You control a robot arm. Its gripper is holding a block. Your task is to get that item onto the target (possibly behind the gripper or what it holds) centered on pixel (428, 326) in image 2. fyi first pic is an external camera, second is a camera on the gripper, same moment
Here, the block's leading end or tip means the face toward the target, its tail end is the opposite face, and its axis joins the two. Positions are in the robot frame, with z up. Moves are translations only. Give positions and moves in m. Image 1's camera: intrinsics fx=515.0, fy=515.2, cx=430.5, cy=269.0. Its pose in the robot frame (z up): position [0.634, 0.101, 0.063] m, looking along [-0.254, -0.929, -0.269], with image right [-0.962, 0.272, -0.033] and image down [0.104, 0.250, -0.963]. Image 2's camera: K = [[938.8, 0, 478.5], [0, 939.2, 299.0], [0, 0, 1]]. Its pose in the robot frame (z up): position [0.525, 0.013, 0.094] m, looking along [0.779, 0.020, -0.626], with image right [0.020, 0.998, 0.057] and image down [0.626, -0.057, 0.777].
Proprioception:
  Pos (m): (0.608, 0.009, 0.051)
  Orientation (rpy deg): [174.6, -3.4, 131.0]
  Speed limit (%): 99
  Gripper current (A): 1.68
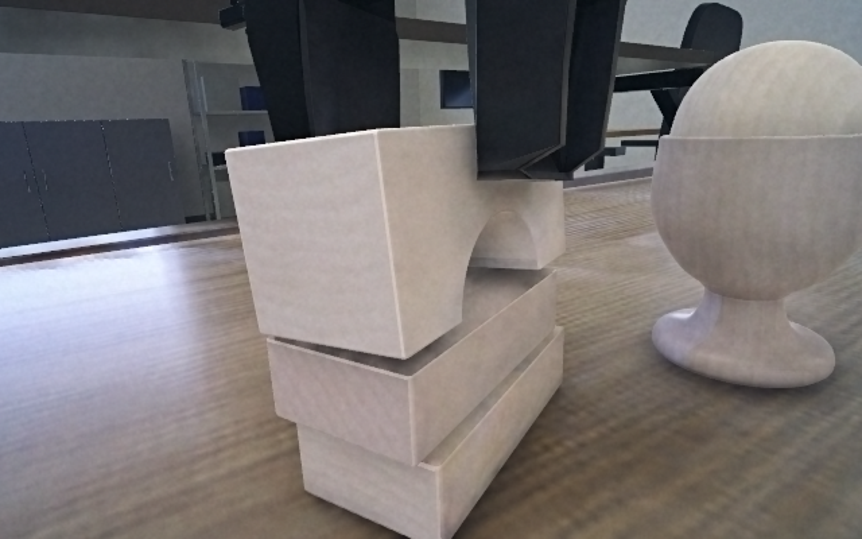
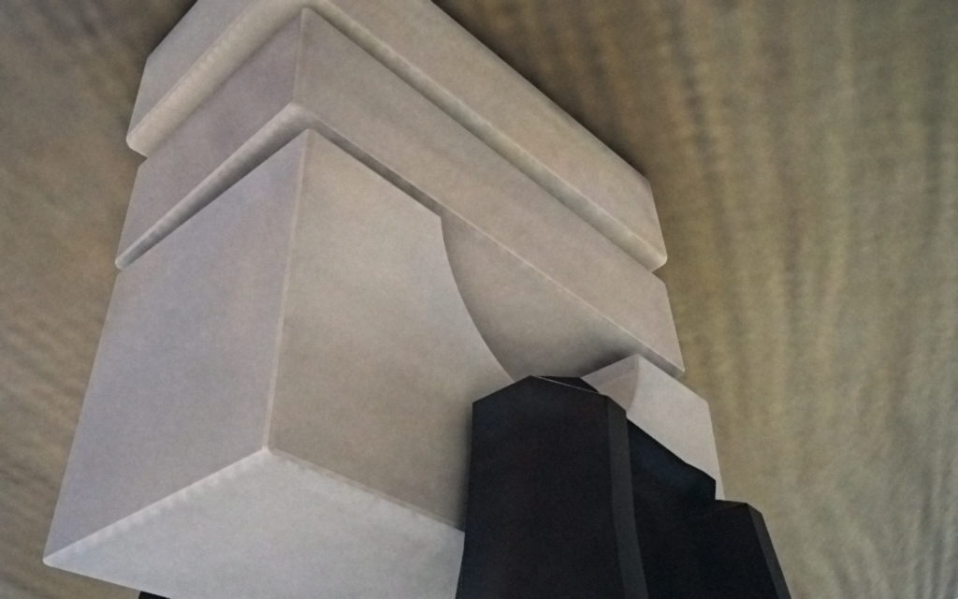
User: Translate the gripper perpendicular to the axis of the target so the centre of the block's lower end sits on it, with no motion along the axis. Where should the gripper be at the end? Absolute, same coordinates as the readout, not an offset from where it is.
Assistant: (0.608, 0.007, 0.051)
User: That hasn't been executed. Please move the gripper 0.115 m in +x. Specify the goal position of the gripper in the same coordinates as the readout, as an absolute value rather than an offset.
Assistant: (0.723, 0.009, 0.051)
